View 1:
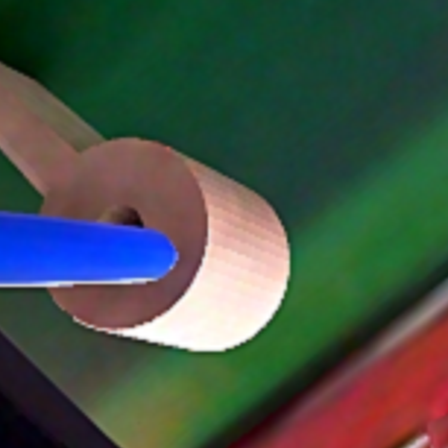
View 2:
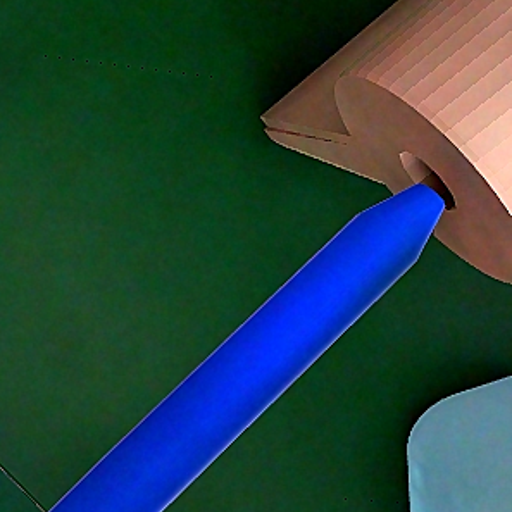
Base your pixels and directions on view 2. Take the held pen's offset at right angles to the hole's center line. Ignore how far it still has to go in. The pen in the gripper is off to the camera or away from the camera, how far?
To the camera, 9.3 mm.

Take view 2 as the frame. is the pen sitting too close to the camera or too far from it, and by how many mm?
too close to the camera, 9.3 mm

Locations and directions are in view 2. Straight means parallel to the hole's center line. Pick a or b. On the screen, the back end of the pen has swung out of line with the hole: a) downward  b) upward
a

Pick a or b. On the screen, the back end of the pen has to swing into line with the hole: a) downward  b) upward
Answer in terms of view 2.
b

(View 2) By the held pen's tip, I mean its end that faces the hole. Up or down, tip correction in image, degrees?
Down 7°
